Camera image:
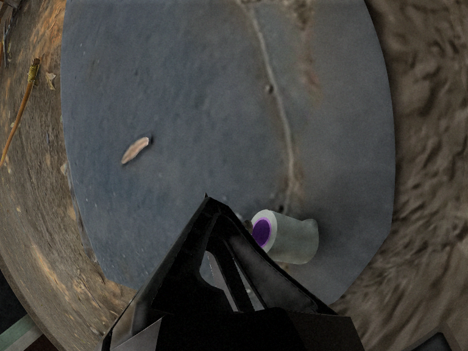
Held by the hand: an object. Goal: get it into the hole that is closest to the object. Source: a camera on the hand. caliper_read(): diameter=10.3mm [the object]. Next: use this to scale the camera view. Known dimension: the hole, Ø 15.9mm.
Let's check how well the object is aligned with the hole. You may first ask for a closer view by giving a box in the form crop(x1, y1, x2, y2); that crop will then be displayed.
crop(220, 190, 320, 290)
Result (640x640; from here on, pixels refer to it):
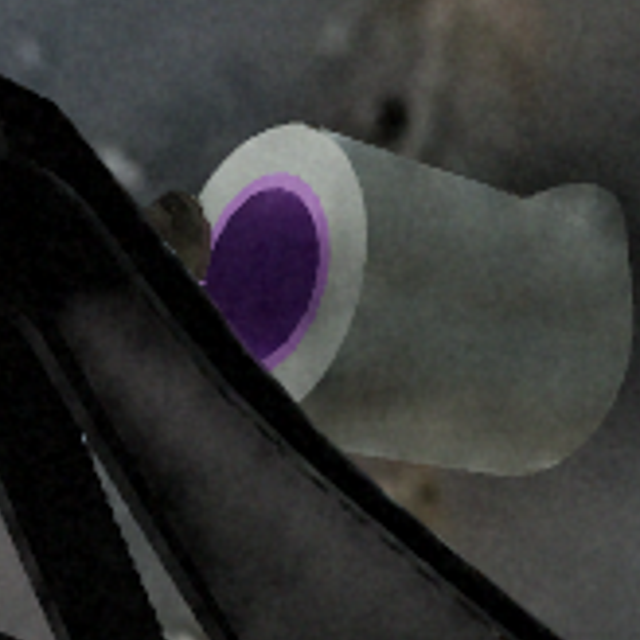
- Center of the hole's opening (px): [258, 275]
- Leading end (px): [184, 256]
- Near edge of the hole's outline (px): [313, 289]
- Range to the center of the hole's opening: 12.1 cm
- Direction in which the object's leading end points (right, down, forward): [0.84, 0.34, 0.43]
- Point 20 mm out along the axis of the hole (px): [63, 221]
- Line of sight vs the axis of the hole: 53.2 degrees
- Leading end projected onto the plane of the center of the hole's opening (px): [280, 282]

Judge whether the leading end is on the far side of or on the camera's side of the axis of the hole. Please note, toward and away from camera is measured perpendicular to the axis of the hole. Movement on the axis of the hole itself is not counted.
Camera's side

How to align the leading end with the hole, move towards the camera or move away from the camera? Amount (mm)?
Away, 3.4 mm
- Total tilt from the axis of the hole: 0.9 degrees
